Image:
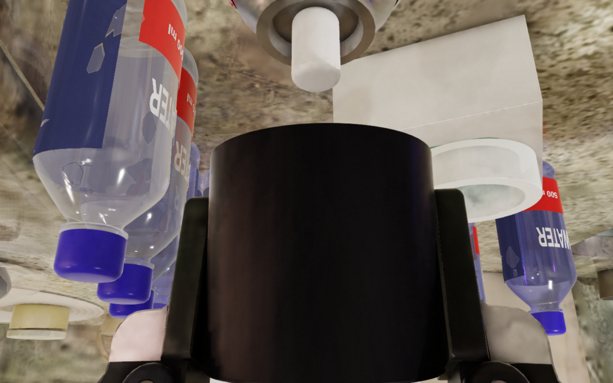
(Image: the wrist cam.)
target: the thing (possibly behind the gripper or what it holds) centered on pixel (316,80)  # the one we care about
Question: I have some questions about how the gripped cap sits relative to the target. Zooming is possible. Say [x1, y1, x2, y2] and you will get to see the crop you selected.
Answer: [90, 0, 460, 370]
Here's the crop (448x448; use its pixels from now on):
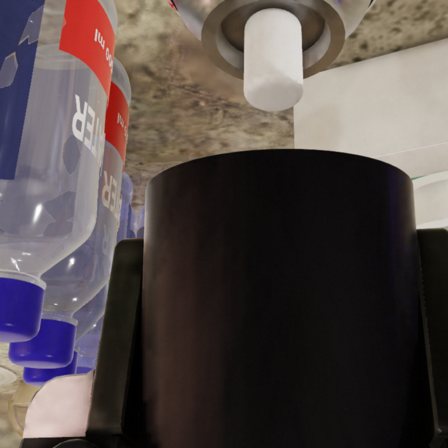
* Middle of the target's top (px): (273, 97)
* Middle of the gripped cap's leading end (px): (278, 194)
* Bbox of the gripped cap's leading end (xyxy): [145, 147, 412, 225]
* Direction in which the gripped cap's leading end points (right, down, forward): [-0.01, -0.97, 0.23]
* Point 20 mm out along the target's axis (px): (274, 187)
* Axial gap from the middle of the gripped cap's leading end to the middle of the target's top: 19.1 mm
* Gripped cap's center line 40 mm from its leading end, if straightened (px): (281, 406)
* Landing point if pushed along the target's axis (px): (277, 112)

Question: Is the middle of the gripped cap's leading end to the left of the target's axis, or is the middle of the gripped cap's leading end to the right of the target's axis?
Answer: Right

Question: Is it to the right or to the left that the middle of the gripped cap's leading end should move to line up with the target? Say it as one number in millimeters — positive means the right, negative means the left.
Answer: -0.8

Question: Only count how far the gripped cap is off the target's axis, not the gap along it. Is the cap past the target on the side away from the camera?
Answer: Yes

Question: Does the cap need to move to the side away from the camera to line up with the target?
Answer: No

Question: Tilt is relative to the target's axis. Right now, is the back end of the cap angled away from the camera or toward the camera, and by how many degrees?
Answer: Away from the camera, 8.7 degrees
